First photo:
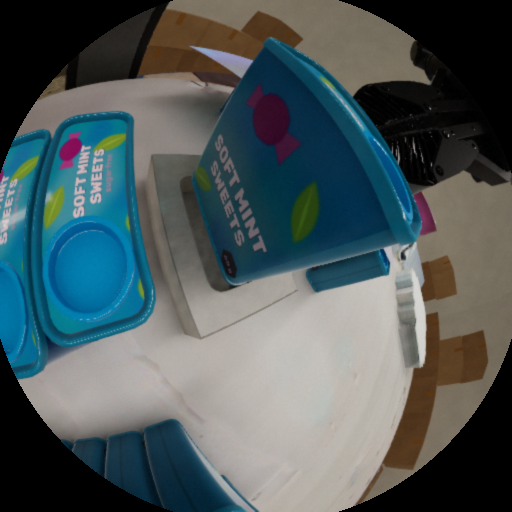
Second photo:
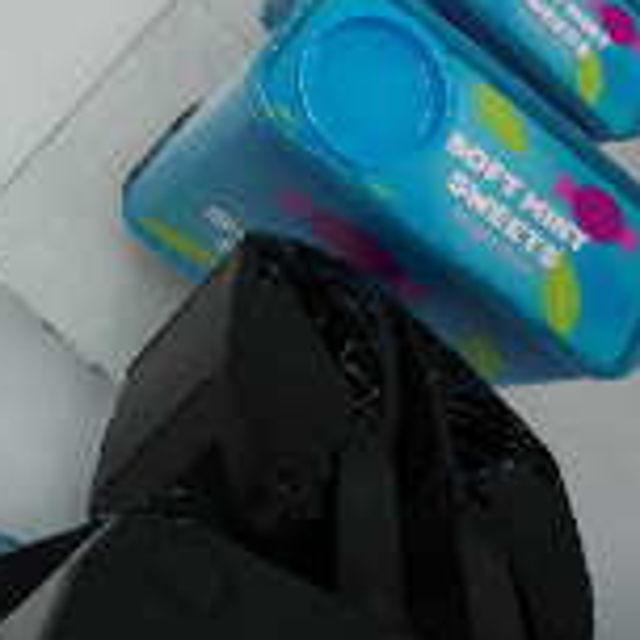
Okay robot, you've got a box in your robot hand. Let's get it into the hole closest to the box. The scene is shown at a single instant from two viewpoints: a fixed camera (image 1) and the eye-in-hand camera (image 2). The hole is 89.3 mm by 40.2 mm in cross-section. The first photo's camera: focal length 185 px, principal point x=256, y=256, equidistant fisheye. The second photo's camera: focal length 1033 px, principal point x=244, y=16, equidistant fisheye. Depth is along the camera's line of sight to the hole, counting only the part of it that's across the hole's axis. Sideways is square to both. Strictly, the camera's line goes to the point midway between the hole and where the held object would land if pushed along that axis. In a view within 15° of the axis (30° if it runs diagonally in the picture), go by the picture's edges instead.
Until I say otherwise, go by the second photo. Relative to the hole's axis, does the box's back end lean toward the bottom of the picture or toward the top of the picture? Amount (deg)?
7 deg up
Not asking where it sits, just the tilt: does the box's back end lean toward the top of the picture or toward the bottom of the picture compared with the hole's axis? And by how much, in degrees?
7 deg up
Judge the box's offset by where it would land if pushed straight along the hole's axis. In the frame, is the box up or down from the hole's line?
It's down from the line in the frame.
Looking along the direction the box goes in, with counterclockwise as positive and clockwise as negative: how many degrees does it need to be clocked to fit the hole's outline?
-2°
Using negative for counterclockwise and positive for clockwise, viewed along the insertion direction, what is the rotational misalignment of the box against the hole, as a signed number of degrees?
-2°
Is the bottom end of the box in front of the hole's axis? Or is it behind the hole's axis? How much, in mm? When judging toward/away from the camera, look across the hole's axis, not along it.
3.9 mm in front
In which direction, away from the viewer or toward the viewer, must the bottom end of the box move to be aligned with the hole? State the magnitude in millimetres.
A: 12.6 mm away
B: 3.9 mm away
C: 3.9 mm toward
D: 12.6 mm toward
B
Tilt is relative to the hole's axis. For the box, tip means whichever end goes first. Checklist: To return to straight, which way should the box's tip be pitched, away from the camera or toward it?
The tip should be pitched 2° away from the camera.
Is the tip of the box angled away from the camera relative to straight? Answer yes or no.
no
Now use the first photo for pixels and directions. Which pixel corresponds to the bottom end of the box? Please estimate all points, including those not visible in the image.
x=229, y=220
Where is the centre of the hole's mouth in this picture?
x=217, y=225
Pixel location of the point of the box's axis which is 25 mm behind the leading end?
x=245, y=203
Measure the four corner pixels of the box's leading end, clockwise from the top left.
x=188, y=172, x=232, y=168, x=271, y=271, x=227, y=289
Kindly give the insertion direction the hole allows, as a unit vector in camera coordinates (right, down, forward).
[-0.56, 0.30, 0.77]
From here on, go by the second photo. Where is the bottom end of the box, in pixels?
x=284, y=264
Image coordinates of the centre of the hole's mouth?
x=286, y=255
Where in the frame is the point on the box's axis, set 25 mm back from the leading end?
x=322, y=248
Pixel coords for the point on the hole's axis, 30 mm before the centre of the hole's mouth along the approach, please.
x=328, y=251
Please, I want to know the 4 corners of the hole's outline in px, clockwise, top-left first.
x=205, y=85, x=450, y=299, x=365, y=417, x=105, y=201
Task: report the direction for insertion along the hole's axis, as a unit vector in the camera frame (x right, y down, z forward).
[-0.28, 0.24, 0.93]
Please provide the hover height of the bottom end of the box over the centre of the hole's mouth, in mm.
9.2
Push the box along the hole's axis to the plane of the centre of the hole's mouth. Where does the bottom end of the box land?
x=272, y=264
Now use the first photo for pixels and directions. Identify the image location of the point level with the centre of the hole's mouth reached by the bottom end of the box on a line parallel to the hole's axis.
x=223, y=226
